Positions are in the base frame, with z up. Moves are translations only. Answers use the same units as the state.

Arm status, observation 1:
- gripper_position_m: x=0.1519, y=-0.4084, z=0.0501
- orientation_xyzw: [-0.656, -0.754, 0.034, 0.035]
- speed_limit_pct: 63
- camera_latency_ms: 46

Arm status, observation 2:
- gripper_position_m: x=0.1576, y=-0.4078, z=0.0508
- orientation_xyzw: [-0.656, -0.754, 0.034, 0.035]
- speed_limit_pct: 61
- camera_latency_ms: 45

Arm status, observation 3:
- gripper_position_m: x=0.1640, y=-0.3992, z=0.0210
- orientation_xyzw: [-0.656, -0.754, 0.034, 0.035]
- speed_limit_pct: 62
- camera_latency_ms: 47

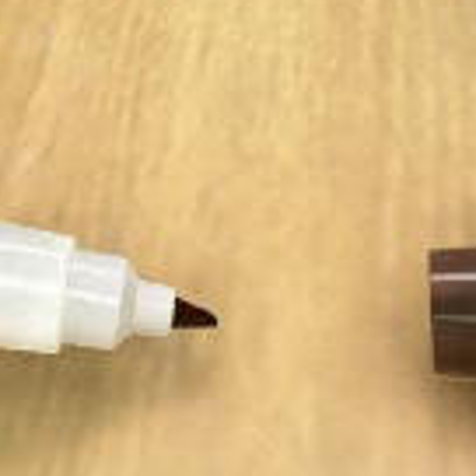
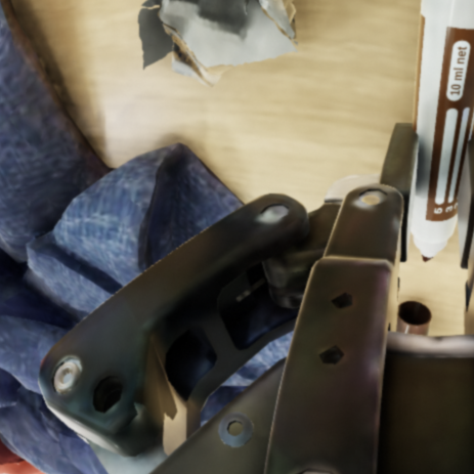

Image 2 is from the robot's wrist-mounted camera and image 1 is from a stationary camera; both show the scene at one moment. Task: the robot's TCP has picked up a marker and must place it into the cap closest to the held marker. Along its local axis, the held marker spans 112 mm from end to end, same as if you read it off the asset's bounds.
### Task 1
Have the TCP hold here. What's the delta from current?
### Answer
x=0.0000, y=0.0000, z=0.0000
